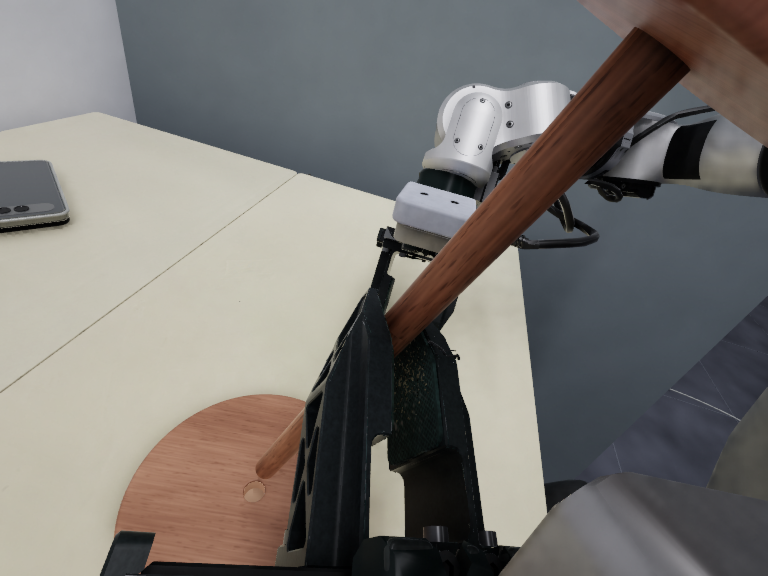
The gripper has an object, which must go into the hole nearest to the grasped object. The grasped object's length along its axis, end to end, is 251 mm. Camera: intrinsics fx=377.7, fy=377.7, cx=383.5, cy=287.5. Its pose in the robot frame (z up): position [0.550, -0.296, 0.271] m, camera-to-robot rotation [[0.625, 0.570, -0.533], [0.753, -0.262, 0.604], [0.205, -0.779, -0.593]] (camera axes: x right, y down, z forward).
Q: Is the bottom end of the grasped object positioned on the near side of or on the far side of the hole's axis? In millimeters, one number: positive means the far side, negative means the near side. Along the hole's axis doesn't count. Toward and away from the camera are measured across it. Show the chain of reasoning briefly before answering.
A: Lower end at [265, 468], hole at [254, 491]
Gap along the axis ≈ 33.1 mm
Pushed straight in, it lands at [264, 494]
Its miss has a component of 5.1 px to the near side
Scale that way ≈ 1.66 px/mm
Offset = 5.1 / 1.66 = 3.1 mm
=> -3.1

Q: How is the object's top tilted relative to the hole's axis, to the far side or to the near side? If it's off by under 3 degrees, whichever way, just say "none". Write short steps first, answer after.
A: Lower end at [265, 468]
50 mm back along its center line: [295, 437]
If it were straight, that would be at [267, 417]
The difference has a component of 19.0 px to the near side
At about 1.85 px/mm, that's 19.0 / 1.85 = 10.3 mm
Its top leans asin(10.3 / 50) = 12° that way, so its lower end points to the far side
=> Near side

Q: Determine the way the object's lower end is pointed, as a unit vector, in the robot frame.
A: [-0.30, -0.14, -0.94]

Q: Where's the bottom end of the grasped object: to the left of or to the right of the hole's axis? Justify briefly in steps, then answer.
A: Lower end at [265, 468], hole at [254, 491]
Gap along the axis ≈ 33.1 mm
Pushed straight in, it lands at [264, 494]
Its miss has a component of 10.6 px right
Scale that way ≈ 1.71 px/mm
Offset = 10.6 / 1.71 = 6.2 mm
=> Right

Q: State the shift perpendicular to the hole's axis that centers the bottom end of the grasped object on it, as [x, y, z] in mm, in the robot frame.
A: [-5.5, -4.2, 0.0]

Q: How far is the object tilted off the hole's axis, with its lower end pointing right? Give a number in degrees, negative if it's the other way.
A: -15

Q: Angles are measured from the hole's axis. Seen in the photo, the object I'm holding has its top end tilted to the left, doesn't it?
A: No

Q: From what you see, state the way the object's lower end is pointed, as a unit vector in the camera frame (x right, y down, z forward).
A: [-0.48, 0.60, 0.64]

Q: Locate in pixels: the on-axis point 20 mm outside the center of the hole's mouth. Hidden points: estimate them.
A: [254, 475]

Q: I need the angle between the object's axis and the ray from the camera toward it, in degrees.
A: 21 degrees
